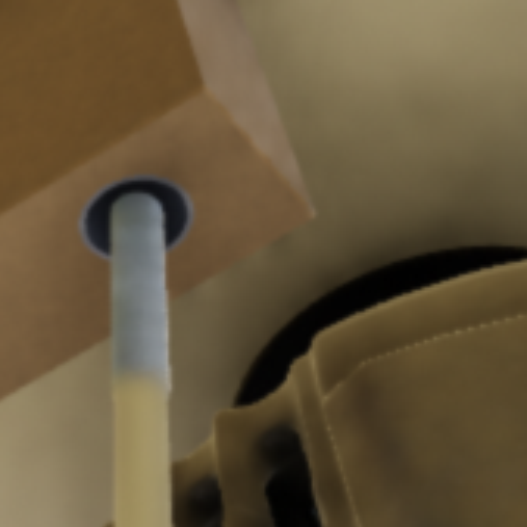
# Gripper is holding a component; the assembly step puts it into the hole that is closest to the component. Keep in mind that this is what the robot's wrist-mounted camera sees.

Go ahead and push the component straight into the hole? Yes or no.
No. Tilt the component's tail end 8° right and 6° away from the camera, pivoting on its leading end. Shift the component 2.1 mm away from the camera. Then guide it straight in.
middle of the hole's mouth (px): [136, 219]
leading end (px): [136, 208]
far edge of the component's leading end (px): [141, 228]
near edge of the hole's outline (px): [127, 181]
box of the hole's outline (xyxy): [84, 179, 188, 258]
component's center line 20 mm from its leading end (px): [139, 357]
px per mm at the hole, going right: 10.7
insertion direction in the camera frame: [-0.12, -0.55, 0.83]
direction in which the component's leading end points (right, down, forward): [0.04, -0.49, 0.87]

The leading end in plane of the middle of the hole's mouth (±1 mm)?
yes
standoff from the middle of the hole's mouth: 0.8 mm
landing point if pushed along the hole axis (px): [135, 202]
